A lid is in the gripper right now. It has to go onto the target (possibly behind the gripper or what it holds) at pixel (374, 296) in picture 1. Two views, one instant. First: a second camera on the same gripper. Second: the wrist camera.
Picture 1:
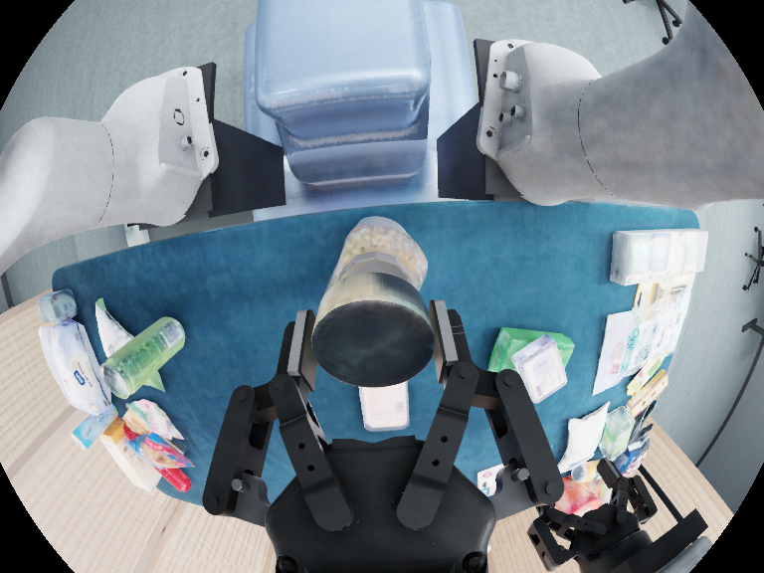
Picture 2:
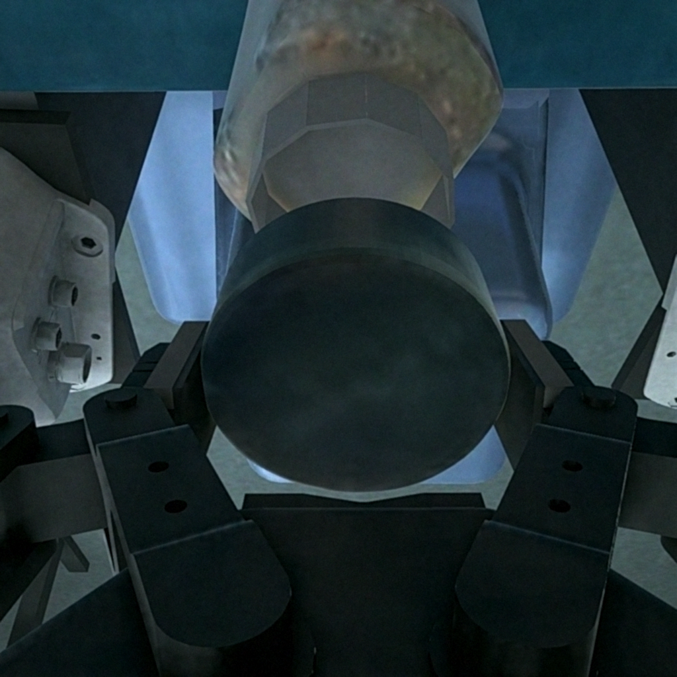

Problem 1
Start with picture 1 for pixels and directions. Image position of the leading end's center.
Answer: (372, 319)

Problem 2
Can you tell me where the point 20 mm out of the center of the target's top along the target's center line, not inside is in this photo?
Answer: (374, 308)

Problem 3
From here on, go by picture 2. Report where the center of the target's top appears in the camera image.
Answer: (351, 211)

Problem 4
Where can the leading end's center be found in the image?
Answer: (354, 321)

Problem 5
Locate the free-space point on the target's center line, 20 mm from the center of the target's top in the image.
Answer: (352, 264)

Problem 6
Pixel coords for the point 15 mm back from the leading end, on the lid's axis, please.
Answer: (355, 361)

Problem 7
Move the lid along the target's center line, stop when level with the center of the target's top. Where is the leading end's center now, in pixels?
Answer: (353, 213)

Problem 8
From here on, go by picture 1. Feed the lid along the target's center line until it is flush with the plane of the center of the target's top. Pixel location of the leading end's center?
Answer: (373, 296)

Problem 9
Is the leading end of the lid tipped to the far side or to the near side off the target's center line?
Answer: near side

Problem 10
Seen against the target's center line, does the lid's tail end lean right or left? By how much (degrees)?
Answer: 2° right

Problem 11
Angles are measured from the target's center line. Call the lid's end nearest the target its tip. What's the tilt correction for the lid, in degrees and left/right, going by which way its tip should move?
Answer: 2° right

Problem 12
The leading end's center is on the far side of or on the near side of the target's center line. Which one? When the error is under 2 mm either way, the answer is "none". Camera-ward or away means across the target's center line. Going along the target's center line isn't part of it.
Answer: none

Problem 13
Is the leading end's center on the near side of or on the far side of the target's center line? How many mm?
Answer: 0.5 mm to the near side
